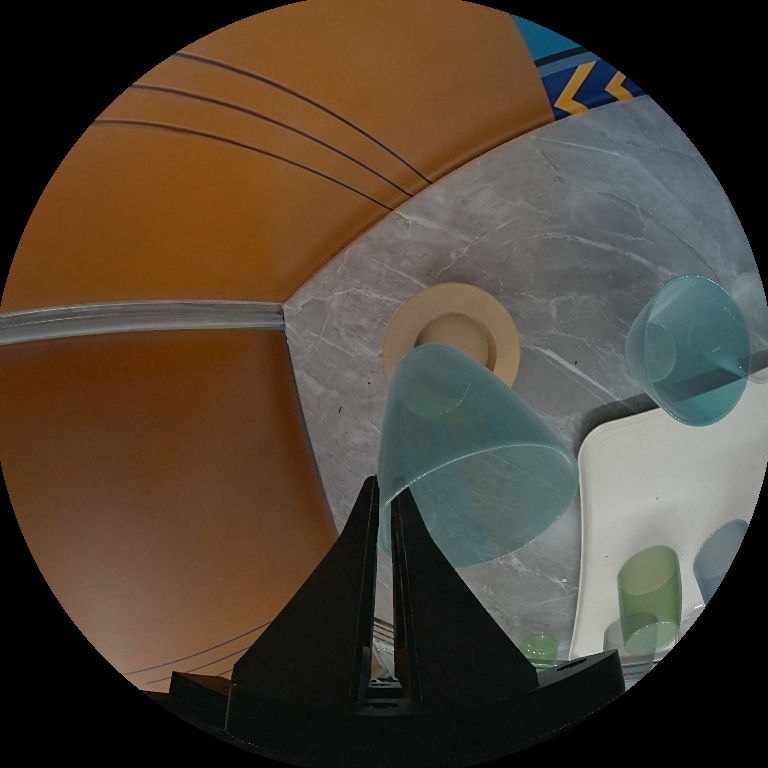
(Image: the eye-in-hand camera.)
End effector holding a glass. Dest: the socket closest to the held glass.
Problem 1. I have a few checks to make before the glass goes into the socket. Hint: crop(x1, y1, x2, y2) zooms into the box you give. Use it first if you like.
crop(240, 210, 600, 570)
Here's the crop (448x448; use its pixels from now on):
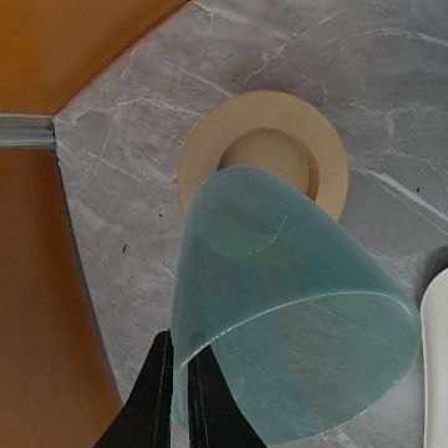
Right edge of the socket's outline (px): (319, 183)
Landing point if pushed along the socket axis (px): (236, 208)
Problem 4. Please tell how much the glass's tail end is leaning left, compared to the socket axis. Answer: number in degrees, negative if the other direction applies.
0
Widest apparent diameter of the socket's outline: 109 px
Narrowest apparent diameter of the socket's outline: 103 px
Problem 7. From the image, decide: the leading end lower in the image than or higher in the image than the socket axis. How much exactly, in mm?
Lower, 15.7 mm
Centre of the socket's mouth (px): (269, 182)
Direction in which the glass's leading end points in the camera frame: [-0.02, -0.46, 0.89]
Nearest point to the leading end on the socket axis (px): (274, 184)
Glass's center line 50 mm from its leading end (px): (259, 264)
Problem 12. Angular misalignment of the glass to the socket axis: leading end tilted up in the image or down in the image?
Up
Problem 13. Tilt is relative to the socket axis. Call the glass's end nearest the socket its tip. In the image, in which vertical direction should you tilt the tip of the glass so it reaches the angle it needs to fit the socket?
Down
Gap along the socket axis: 10.0 mm
